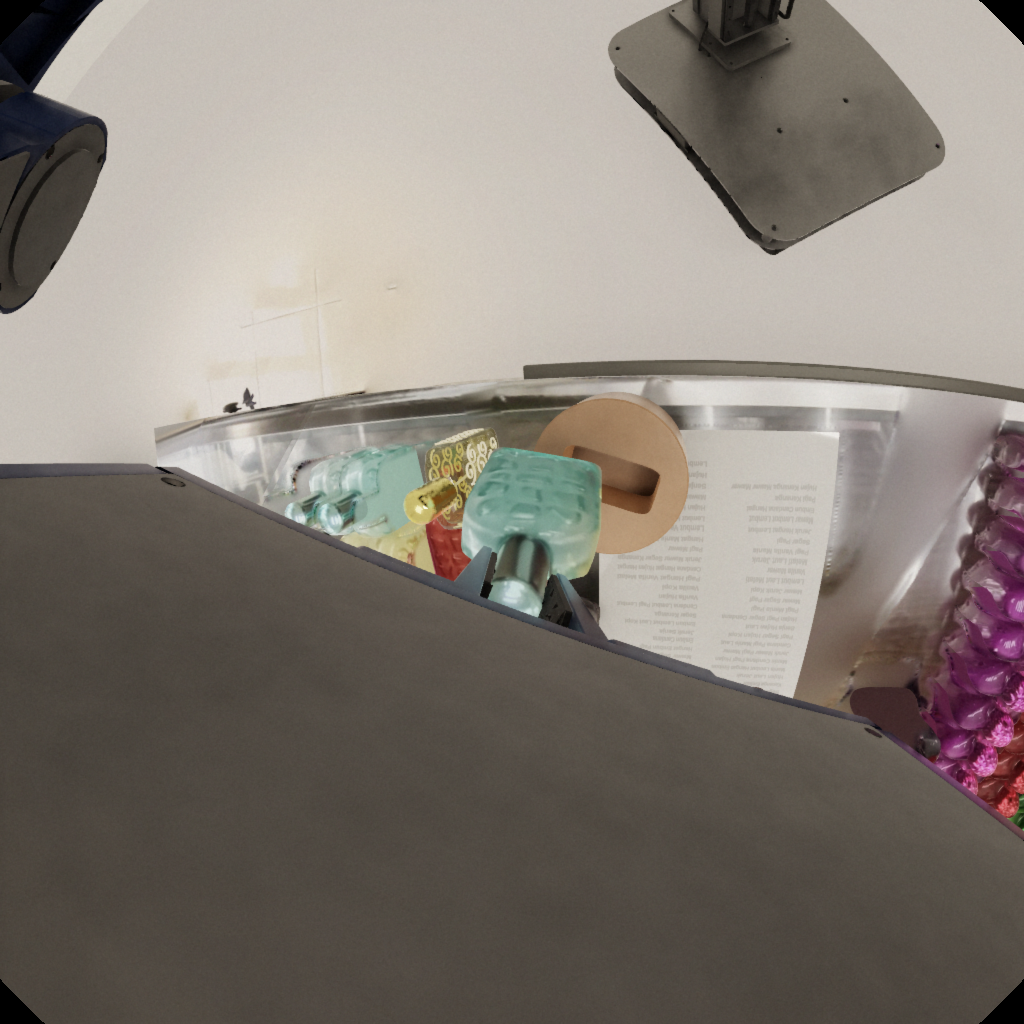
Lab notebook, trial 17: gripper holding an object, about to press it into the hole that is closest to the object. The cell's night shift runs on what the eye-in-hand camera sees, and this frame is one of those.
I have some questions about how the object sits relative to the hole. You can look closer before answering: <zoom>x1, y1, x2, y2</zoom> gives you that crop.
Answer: <zoom>380, 240, 740, 600</zoom>
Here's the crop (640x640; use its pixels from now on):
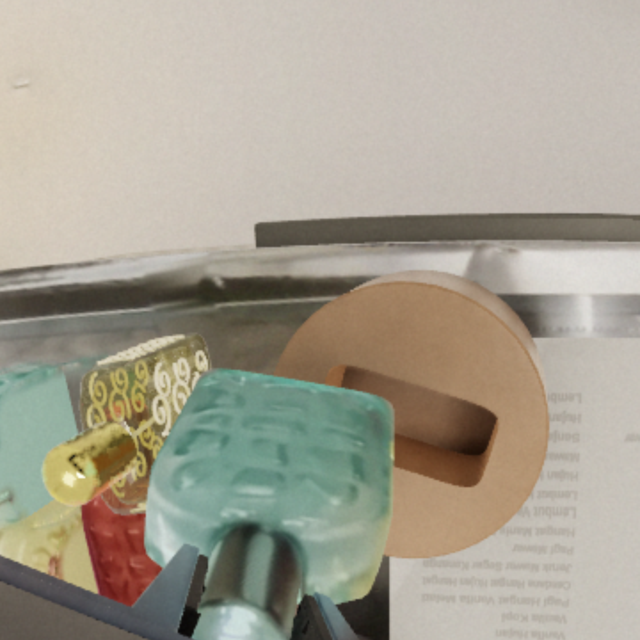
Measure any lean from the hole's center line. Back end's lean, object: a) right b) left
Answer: a
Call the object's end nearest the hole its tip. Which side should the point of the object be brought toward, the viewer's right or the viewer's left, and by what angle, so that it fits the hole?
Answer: The viewer's right, 9°
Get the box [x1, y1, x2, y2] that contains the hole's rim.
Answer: [310, 358, 503, 493]
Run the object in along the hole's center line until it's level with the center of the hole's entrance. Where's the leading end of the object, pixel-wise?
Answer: (325, 388)
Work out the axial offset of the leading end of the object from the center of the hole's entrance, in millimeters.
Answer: 43.9
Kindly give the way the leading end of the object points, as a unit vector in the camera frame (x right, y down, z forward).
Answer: [0.17, -0.49, 0.86]
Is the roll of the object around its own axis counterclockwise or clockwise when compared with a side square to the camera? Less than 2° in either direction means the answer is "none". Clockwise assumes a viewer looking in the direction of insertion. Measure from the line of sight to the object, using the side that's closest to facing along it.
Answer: Counterclockwise
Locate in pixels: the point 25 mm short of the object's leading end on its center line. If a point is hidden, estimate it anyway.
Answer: (282, 457)
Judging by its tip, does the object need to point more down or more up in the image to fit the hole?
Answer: down
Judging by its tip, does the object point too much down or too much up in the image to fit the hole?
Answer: up
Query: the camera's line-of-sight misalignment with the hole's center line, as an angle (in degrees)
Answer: 17
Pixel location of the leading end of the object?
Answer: (292, 419)
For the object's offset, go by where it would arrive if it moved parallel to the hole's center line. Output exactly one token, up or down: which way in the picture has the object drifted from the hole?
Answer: up
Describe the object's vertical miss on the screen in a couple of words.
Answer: Too far up
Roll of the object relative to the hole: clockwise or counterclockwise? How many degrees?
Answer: 4° counterclockwise
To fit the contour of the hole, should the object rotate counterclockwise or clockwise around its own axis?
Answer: Clockwise
